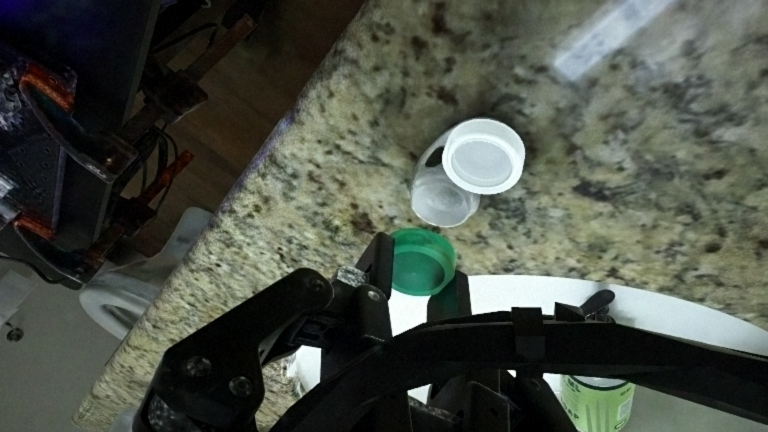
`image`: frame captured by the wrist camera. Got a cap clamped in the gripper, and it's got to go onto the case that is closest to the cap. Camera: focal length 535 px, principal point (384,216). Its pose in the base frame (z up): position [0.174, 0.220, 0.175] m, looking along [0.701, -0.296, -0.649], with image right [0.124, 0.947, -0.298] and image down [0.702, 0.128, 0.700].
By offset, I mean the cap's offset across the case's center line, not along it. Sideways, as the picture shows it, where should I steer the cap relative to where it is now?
Further right
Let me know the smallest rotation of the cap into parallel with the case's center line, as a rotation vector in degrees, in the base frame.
[8, 3, 0]
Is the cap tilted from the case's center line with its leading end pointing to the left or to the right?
Left
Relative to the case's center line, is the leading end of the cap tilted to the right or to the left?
Left
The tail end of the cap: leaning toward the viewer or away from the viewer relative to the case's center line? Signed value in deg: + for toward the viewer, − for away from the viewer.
5.2
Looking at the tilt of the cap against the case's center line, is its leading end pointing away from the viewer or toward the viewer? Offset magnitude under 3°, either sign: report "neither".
Away
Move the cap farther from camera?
No
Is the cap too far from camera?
Yes
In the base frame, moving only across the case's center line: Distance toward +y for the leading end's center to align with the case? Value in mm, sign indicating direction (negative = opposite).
2.5
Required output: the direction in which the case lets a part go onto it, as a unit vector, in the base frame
[0.00, 0.00, -1.00]
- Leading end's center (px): (417,255)
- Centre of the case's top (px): (439,205)
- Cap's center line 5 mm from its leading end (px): (416,264)
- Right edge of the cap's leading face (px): (454,264)
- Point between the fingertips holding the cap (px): (410,271)
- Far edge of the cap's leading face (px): (410,279)
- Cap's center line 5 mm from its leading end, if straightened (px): (414,264)
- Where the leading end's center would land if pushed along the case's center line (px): (434,207)
